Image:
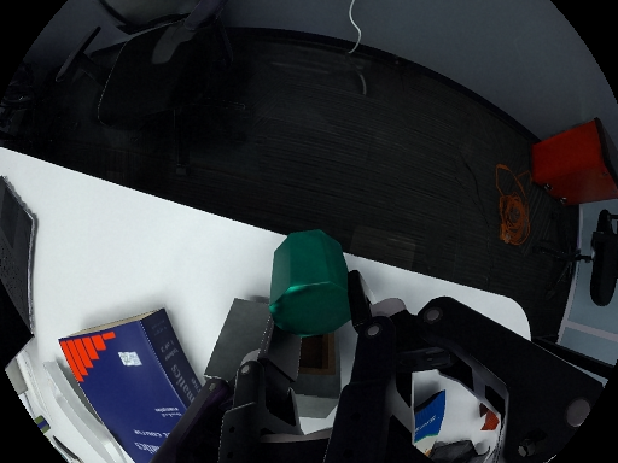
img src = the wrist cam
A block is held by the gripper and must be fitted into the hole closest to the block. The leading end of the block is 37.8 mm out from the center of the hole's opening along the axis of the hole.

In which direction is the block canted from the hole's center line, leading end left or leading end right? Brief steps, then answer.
Leading end at (313, 305)
30 mm back along its center line: (308, 267)
If it were straight, that would be at (322, 263)
The difference has a component of 13.9 px left
At about 2.09 px/mm, that's 13.9 / 2.09 = 6.7 mm
Its tail end leans asin(6.7 / 30) = 13° that way, so its leading end points right
=> right
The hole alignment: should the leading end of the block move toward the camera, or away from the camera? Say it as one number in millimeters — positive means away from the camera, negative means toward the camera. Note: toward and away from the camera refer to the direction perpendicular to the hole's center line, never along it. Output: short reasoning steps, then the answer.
Leading end at (313, 305), hole at (299, 340)
Gap along the axis ≈ 37.8 mm
Pushed straight in, it lands at (304, 342)
Its miss has a component of 1.2 px toward the camera
Scale that way ≈ 1.18 px/mm
Offset = 1.2 / 1.18 = 1.0 mm
=> 1.0
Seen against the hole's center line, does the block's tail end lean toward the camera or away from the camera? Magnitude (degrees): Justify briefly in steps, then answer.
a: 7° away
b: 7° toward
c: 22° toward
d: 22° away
Leading end at (313, 305)
30 mm back along its center line: (308, 267)
If it were straight, that would be at (322, 263)
The difference has a component of 4.6 px toward the camera
At about 1.23 px/mm, that's 4.6 / 1.23 = 3.7 mm
Its tail end leans asin(3.7 / 30) = 7° that way, so its leading end points away from the camera
=> b
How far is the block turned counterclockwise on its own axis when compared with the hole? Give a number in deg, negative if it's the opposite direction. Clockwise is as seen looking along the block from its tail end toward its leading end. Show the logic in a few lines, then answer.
Across its leading end, its midline runs from (296, 307) to (329, 303)
Matched to the hole, that would run from (297, 306) to (329, 305)
So it's rolled about 7° counterclockwise
=> 7
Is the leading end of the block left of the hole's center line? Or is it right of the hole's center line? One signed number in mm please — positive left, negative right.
-3.7
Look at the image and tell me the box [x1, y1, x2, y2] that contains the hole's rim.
[265, 313, 328, 370]
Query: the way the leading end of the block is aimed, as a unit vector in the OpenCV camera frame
[0.10, 0.83, 0.55]
